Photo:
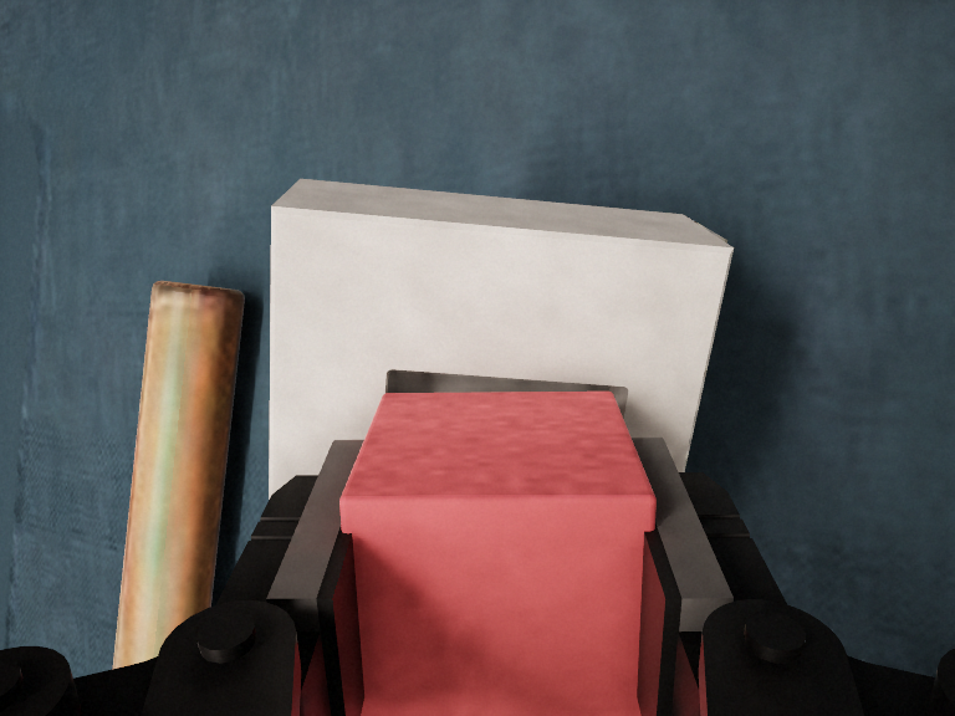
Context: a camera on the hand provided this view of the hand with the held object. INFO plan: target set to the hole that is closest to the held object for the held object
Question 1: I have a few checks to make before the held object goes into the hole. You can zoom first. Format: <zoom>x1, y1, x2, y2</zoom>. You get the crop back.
<zoom>240, 156, 800, 716</zoom>
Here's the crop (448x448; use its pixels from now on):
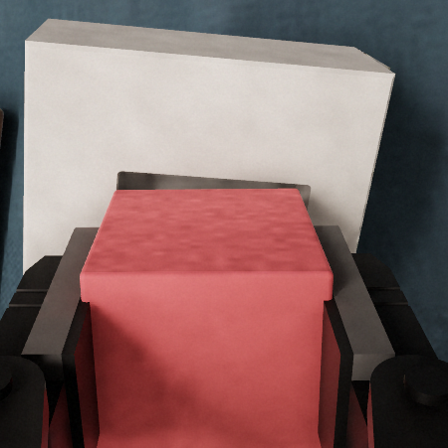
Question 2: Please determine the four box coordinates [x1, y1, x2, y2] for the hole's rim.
[106, 170, 311, 344]
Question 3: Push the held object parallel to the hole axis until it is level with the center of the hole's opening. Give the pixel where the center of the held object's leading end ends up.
[205, 264]
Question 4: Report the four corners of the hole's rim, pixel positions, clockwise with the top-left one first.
[117, 170], [311, 185], [282, 344], [106, 335]
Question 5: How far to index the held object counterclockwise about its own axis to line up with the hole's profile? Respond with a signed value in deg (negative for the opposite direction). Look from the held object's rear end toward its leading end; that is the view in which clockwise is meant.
-7
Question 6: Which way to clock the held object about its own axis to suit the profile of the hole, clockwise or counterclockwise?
clockwise
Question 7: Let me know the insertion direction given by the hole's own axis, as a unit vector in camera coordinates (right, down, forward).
[-0.05, -0.36, 0.93]
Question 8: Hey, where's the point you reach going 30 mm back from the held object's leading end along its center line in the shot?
[206, 361]
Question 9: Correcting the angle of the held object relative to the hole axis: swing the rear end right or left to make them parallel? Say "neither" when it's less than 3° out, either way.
right
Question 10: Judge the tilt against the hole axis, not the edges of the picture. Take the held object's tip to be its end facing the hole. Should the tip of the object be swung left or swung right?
It should be swung left.
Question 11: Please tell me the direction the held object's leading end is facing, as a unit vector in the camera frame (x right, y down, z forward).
[0.02, -0.30, 0.96]
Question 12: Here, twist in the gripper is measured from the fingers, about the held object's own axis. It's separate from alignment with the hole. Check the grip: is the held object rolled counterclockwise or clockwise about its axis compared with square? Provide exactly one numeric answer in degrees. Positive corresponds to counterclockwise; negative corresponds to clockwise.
0
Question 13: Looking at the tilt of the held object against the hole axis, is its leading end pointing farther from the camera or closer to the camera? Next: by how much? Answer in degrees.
farther, 5°
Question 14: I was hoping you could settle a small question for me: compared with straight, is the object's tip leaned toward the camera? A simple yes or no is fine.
No
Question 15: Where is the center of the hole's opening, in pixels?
[205, 263]
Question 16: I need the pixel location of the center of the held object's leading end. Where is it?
[206, 271]
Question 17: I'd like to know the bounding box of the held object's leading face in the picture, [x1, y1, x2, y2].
[113, 187, 298, 348]
